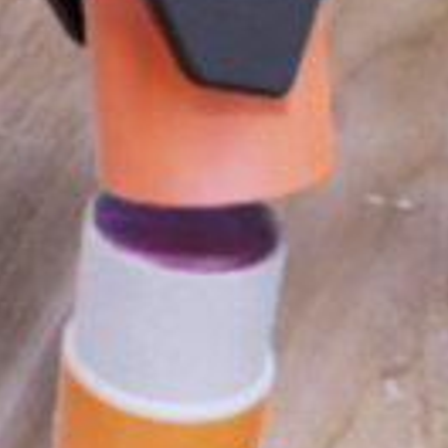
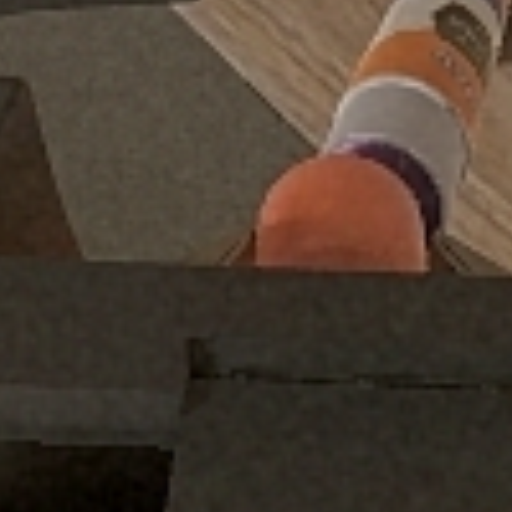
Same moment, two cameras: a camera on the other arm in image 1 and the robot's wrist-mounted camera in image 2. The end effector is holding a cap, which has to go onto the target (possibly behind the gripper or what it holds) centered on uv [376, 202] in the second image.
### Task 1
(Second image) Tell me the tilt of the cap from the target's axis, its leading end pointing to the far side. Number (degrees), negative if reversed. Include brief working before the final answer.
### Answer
Leading end at (340, 232)
10 mm back along its center line: (340, 270)
If it were straight, that would be at (323, 272)
The difference has a component of 8.6 px to the near side
At about 5.47 px/mm, that's 8.6 / 5.47 = 1.6 mm
Its rear end leans asin(1.6 / 10) = 9° that way, so its leading end points to the far side
Final answer: +9
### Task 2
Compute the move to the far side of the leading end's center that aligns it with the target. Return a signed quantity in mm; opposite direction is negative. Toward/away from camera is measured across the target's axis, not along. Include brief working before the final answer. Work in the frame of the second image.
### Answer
The second image: leading end at (340, 232), target at (376, 202)
The first image: leading end at (213, 170), target at (185, 220)
Let g be the gap along the axis, d the offset away from the second image's camera, and s the offset to the right in the second image
s ≈ -3.7 mm
In the second image it looks 6.6 mm out along the axis: 0.59 g + 0.81 d + 0.01 s = 6.6
In the first image it looks 6.2 mm out along the axis: 0.87 g + 0.11 d + 0.48 s = 6.2
Solving: g = 9.0 mm, d = 1.7 mm
Final answer: -1.7
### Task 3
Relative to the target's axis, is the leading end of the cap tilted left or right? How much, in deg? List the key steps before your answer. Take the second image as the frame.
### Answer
Leading end at (340, 232)
10 mm back along its center line: (340, 270)
If it were straight, that would be at (323, 272)
The difference has a component of 15.0 px right
At about 6.67 px/mm, that's 15.0 / 6.67 = 2.2 mm
Its rear end leans asin(2.2 / 10) = 13° that way, so its leading end points left
Final answer: Left, 13°
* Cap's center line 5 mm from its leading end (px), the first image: (210, 129)
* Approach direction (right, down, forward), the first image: [-0.05, 0.89, 0.44]
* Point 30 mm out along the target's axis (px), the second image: (328, 327)
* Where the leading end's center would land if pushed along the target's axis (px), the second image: (354, 199)
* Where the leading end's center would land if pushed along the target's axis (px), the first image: (204, 236)
